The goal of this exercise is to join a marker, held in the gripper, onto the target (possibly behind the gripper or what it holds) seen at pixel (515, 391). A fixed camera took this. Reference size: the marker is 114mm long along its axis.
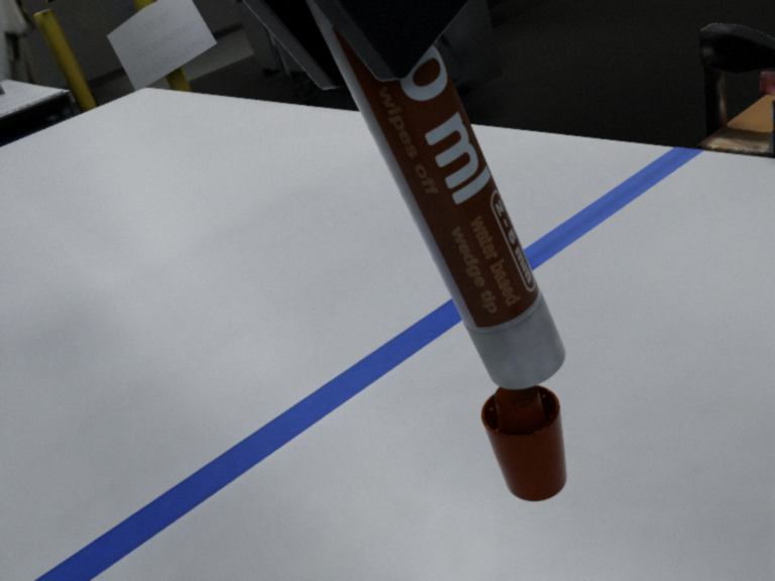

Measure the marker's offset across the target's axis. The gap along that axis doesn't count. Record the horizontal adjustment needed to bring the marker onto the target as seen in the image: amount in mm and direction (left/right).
4.0 mm left

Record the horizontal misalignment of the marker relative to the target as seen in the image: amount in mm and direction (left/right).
4.0 mm right

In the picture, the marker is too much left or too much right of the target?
Too much right

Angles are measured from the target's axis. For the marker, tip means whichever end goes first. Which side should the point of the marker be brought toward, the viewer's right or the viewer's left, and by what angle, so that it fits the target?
The viewer's left, 9°

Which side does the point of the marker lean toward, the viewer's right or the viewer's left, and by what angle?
The viewer's right, 9°

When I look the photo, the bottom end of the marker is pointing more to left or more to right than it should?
right
